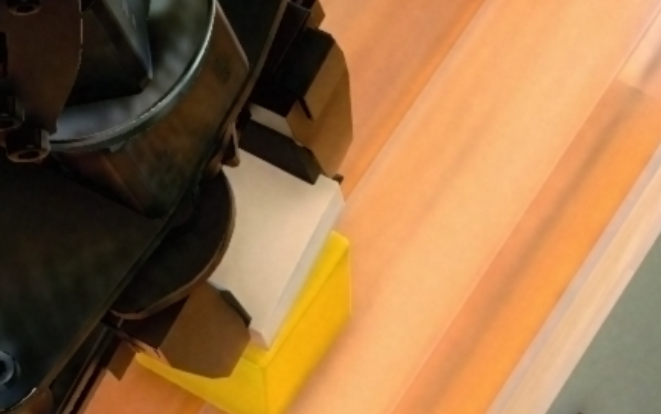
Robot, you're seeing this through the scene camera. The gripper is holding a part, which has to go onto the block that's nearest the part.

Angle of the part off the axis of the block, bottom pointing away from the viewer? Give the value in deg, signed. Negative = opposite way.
13

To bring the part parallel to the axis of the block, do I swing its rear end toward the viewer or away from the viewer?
Away

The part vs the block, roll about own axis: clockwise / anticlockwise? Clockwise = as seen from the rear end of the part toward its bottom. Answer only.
Anticlockwise

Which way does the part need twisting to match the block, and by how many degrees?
Clockwise, 4°

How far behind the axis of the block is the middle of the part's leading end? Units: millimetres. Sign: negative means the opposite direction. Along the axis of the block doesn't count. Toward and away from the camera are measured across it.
0

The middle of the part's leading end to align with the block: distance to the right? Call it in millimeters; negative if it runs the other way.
0

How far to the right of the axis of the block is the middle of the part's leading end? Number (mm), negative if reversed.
0

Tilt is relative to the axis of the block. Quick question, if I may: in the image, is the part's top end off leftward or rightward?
It is off 5° leftward.

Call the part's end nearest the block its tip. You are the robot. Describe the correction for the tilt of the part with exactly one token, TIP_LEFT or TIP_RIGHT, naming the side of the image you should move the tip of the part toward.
TIP_LEFT

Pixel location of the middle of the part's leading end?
[233, 242]

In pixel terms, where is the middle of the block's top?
[236, 264]

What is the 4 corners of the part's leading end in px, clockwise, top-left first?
[197, 135], [345, 205], [269, 352], [120, 280]

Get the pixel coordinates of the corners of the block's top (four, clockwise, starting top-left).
[211, 162], [353, 238], [262, 369], [118, 290]

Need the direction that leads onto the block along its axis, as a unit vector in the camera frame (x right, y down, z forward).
[0.03, 0.45, 0.89]

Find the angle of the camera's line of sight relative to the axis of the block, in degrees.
28 degrees

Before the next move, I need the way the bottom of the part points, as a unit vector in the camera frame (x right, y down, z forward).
[0.08, 0.23, 0.97]

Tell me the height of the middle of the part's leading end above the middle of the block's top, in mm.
9 mm

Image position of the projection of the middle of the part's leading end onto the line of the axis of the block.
[234, 241]
